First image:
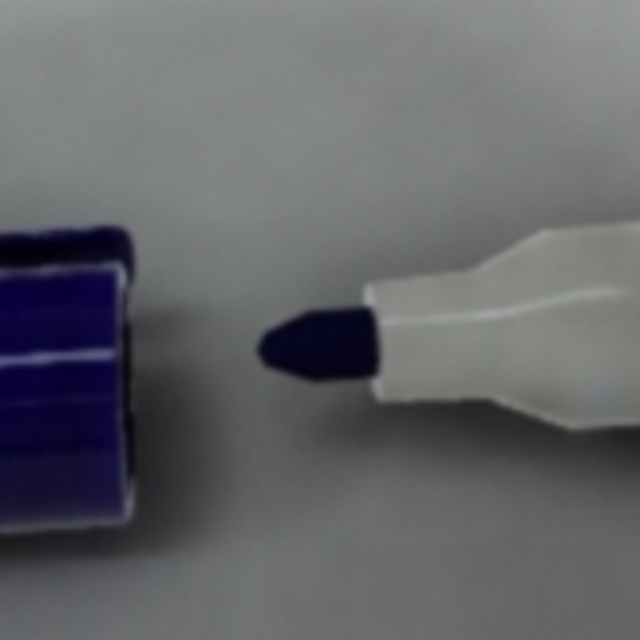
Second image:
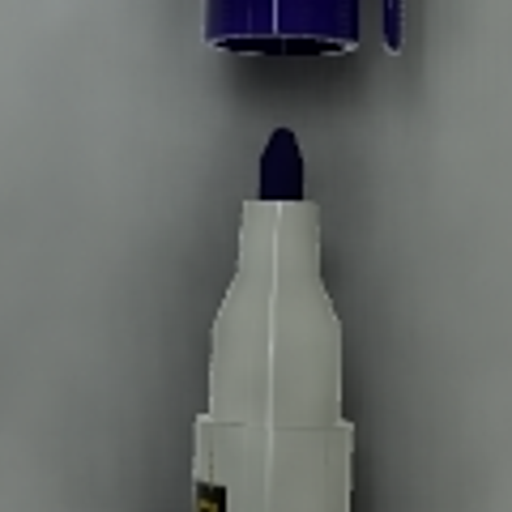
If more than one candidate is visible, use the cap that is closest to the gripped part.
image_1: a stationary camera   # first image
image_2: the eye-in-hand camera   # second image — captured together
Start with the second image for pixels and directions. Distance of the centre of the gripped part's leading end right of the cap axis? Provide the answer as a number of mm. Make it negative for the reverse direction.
0.5

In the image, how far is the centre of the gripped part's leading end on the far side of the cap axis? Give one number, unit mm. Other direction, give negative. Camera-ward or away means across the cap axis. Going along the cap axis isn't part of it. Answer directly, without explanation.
-2.2

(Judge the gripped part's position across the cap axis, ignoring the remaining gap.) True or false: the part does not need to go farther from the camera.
False
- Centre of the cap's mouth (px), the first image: (126, 388)
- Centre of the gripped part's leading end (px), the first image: (256, 350)
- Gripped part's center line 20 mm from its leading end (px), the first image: (563, 326)
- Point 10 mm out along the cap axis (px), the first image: (283, 377)
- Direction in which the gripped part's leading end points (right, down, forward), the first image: [-1.00, 0.05, -0.08]
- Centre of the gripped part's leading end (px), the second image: (282, 126)
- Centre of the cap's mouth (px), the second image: (280, 45)
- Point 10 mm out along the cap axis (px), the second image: (277, 144)
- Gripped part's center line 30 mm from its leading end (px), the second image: (273, 436)
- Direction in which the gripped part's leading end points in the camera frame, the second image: [0.04, -0.99, 0.12]
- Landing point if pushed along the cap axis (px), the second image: (285, 43)
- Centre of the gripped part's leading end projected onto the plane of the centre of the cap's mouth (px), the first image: (125, 359)
